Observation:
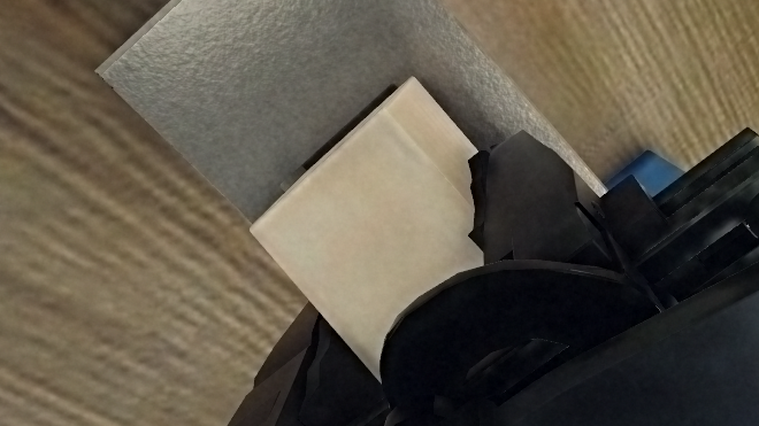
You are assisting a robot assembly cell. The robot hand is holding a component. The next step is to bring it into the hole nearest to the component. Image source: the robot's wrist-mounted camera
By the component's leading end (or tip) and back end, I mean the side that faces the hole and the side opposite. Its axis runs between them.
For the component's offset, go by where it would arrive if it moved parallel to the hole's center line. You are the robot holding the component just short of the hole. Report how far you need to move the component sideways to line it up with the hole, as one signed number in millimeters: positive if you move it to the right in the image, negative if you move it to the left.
-4 mm
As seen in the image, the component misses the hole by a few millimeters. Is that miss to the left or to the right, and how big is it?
To the right, 4 mm
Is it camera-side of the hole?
Yes.
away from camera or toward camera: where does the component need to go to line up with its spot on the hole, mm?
away from camera, 3 mm
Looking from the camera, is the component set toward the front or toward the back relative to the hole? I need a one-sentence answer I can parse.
It is set toward the front.
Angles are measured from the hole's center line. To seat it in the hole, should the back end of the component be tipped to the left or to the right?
right
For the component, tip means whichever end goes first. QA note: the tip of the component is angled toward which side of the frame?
Right
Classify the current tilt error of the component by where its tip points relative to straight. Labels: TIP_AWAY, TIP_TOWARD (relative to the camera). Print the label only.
TIP_AWAY
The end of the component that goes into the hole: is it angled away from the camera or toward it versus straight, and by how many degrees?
Away from the camera, 7°
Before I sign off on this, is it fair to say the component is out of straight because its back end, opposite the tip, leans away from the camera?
No
